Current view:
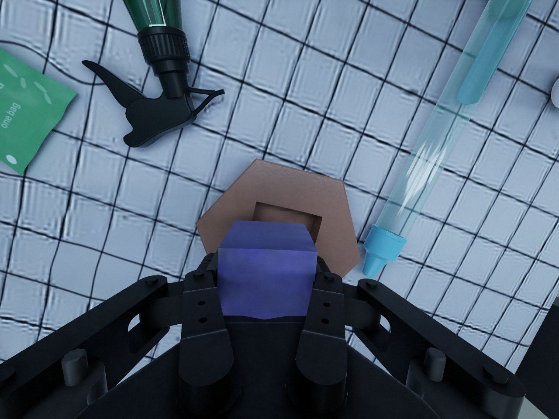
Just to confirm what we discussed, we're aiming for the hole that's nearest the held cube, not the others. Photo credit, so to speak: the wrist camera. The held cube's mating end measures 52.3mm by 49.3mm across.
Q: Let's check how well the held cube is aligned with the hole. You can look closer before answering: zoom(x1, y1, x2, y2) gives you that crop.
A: zoom(170, 140, 390, 360)
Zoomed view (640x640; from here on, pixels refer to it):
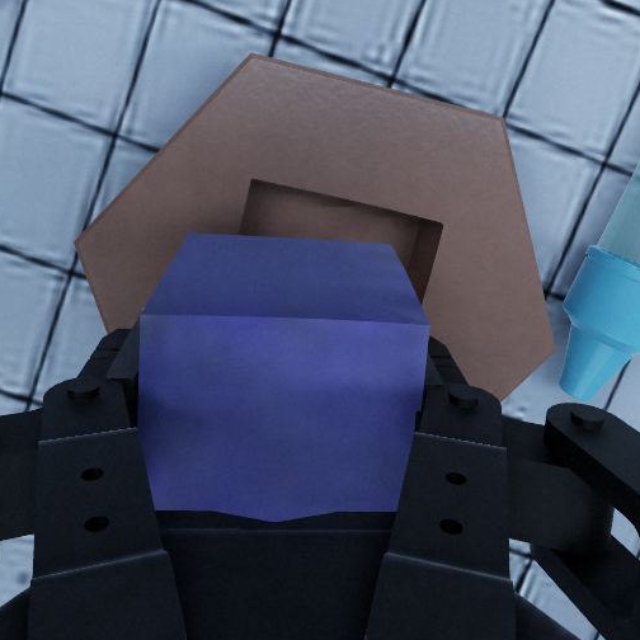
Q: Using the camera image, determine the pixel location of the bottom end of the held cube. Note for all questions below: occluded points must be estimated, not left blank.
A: (284, 337)
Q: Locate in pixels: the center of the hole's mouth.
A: (323, 298)
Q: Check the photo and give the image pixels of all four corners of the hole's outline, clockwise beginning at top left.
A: (251, 176), (445, 222), (390, 411), (205, 372)
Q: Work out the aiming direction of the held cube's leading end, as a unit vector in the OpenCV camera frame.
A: [-0.06, -0.22, 0.97]
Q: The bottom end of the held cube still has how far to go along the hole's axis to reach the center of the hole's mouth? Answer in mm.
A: 21.4 mm
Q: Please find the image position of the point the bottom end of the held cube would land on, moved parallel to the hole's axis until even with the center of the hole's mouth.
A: (283, 307)
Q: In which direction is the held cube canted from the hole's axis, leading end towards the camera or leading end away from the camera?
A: Towards
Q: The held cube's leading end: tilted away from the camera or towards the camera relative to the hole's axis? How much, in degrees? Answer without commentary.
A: Towards, 2 deg
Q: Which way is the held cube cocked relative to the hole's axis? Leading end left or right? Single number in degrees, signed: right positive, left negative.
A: 0
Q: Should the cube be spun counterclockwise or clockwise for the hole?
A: Clockwise
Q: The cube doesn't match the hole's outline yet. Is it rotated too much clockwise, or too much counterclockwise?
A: It's rotated too much counterclockwise.
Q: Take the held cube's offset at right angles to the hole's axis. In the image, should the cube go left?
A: No
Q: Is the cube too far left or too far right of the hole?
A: left
